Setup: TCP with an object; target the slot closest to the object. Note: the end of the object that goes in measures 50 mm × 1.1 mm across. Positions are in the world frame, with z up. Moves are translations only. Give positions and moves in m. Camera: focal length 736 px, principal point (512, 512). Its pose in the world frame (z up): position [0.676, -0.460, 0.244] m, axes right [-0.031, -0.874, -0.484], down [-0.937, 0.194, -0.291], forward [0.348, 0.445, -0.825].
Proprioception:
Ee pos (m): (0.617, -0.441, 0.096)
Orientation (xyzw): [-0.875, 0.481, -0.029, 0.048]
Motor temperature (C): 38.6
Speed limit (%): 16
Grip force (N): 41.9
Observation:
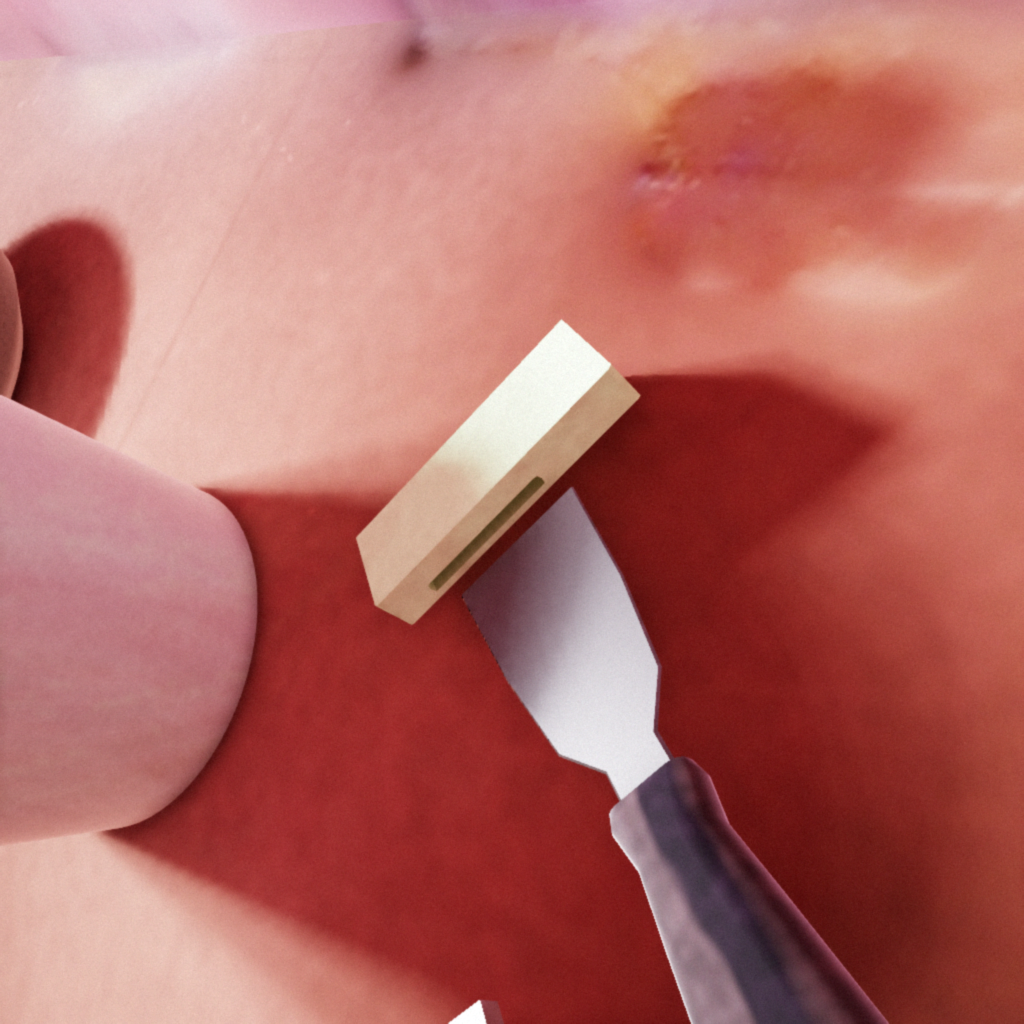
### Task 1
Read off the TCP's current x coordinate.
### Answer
0.617 m
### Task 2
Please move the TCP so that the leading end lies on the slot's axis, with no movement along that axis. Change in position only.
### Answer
(-0.005, 0.007, -0.002)
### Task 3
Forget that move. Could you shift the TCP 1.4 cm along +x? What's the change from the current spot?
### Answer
(0.014, 0.000, 0.000)
